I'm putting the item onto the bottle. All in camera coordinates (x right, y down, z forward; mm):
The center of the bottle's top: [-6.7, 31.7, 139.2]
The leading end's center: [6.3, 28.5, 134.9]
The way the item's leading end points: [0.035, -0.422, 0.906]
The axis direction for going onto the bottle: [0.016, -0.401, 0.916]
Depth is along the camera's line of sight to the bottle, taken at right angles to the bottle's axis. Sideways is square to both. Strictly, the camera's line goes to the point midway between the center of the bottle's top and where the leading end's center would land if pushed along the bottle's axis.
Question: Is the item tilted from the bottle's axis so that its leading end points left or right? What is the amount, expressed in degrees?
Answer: Right, 1.0°
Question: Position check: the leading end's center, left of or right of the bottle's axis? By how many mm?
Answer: Right, 12.9 mm
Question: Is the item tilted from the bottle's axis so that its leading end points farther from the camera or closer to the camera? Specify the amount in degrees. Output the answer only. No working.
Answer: Closer, 1.3°
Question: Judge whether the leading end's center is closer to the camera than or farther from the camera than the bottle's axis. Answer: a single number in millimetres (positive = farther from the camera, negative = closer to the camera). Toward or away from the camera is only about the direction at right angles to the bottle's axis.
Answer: -5.0
